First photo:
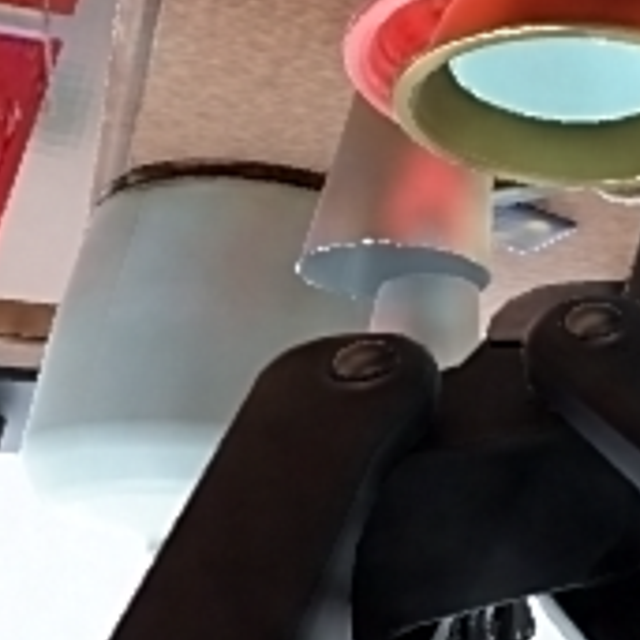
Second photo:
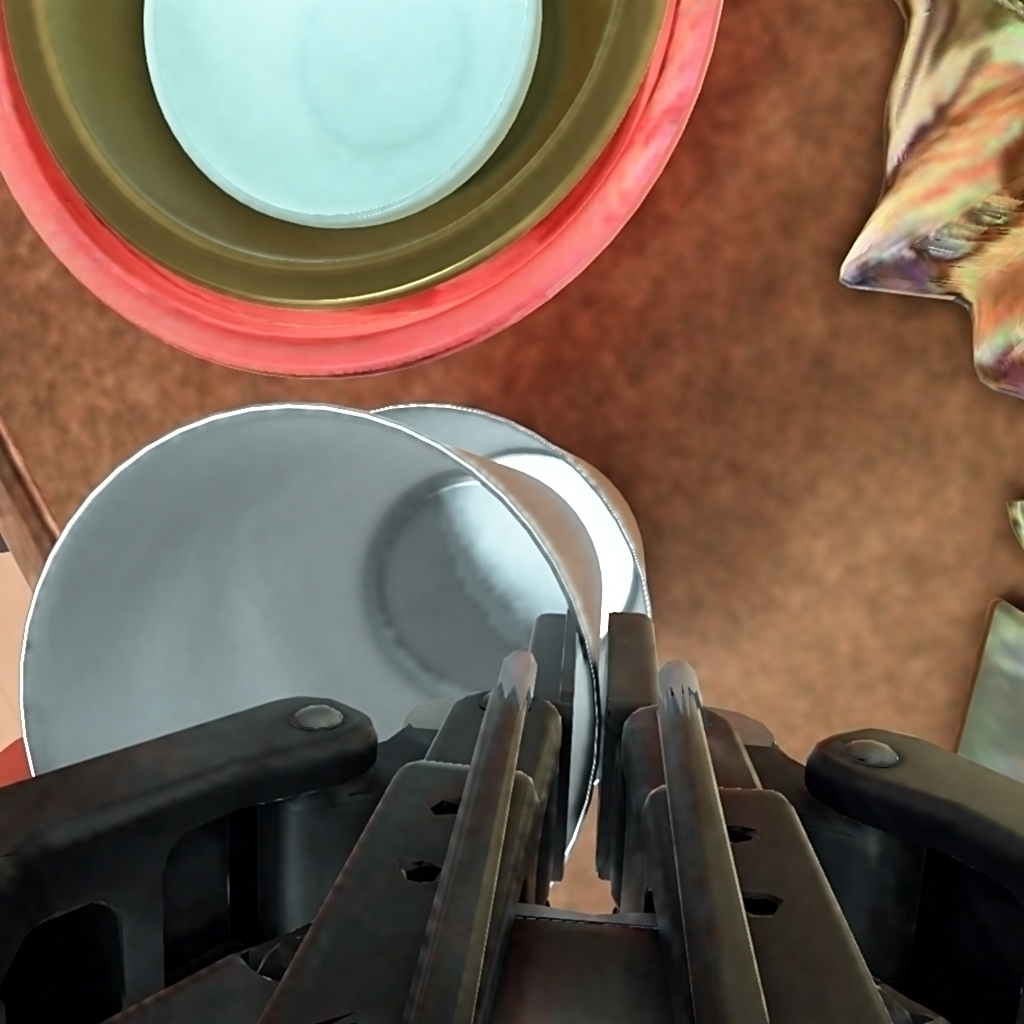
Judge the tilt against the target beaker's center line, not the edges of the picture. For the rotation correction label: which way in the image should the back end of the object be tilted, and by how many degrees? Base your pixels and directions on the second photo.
Left, 2°
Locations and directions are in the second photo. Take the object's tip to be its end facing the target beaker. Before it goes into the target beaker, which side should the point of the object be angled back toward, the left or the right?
It should be angled back toward the right.
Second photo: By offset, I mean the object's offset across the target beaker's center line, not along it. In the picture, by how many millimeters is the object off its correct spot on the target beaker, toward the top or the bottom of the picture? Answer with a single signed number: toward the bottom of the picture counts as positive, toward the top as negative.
-13 mm
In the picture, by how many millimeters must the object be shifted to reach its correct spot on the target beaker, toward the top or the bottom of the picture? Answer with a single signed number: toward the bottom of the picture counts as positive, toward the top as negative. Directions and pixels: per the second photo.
+13 mm
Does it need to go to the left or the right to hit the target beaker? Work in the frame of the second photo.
left
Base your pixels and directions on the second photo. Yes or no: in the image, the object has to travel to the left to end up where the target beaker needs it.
Yes
